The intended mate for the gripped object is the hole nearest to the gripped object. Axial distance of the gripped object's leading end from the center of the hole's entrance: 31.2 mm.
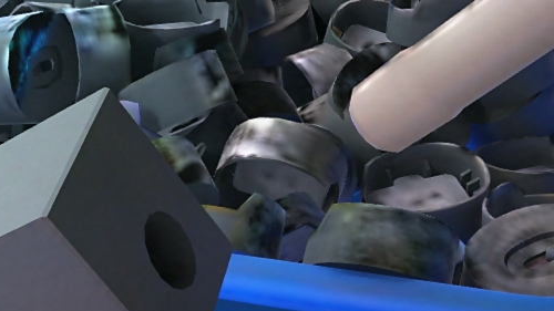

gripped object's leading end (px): (369, 125)
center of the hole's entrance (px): (170, 250)
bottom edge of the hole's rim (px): (187, 289)
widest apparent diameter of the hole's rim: 83 px
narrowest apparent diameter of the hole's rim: 44 px
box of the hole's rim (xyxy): [144, 211, 196, 289]
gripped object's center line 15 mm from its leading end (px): (484, 45)
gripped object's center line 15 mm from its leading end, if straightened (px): (500, 67)
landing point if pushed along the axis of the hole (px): (152, 220)
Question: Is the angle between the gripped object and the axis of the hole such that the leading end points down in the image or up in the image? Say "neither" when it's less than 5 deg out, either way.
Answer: down
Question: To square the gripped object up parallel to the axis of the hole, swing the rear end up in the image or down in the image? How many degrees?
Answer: 10.9 deg down
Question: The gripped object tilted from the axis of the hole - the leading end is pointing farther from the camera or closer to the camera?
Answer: farther
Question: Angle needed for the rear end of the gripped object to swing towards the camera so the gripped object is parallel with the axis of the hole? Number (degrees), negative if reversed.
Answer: -3.7
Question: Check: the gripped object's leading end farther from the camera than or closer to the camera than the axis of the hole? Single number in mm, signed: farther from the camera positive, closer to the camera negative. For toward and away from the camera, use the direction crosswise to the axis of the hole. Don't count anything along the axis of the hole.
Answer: -1.4
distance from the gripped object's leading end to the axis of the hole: 4.8 mm
